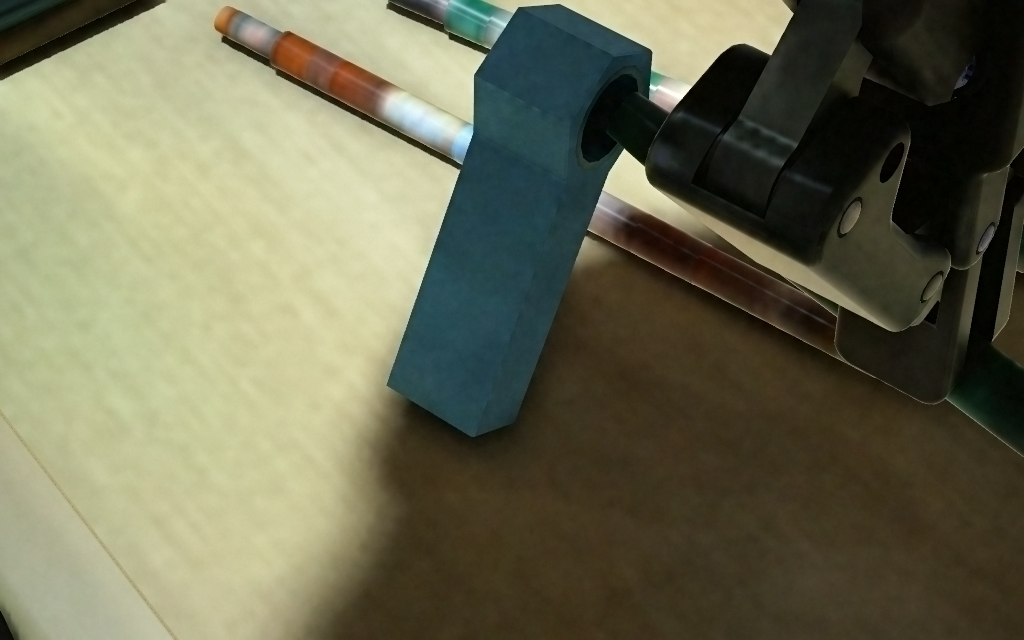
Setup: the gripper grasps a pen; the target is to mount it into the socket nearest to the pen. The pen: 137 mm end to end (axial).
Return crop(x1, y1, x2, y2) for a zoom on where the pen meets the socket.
crop(510, 0, 700, 190)
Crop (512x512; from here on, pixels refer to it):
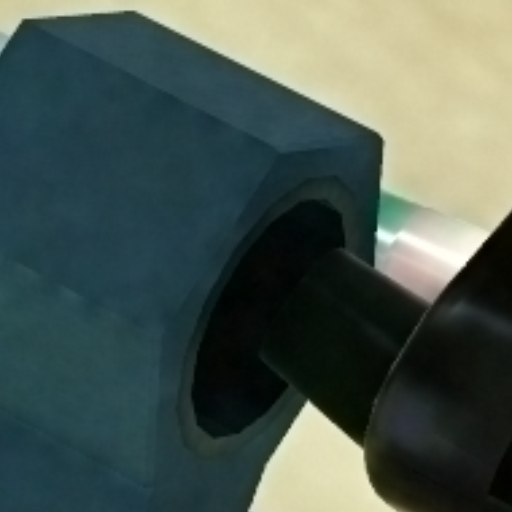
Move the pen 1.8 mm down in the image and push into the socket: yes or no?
No. Swing the pen's tail end 9.0° up in the image and 10.5° closer to the camera, pivoting on its leading end. Then make that move, and slide it straight in.
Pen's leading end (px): (299, 302)
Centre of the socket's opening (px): (269, 318)
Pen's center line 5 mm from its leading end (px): (359, 347)
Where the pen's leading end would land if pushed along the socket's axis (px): (276, 290)
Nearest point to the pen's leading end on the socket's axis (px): (291, 330)
